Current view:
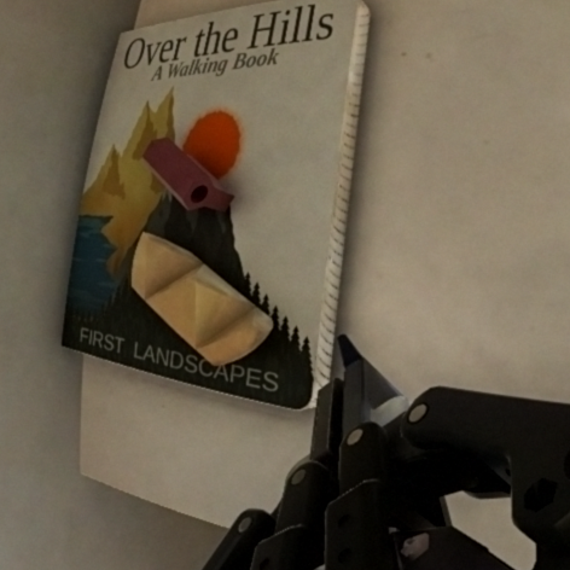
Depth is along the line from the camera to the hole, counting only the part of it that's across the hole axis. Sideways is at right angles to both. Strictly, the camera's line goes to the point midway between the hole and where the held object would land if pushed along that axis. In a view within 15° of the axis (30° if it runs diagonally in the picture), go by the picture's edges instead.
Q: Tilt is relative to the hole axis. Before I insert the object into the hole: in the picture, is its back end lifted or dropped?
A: Dropped
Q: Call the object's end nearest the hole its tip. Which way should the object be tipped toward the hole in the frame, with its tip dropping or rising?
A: dropping
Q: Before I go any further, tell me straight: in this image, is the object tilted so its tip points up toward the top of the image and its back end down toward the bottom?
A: Yes
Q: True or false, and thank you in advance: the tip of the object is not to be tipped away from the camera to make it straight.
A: True
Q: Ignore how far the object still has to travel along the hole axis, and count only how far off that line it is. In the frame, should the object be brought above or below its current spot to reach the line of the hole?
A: Above
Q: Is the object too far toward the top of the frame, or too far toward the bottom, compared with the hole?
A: Too far toward the bottom
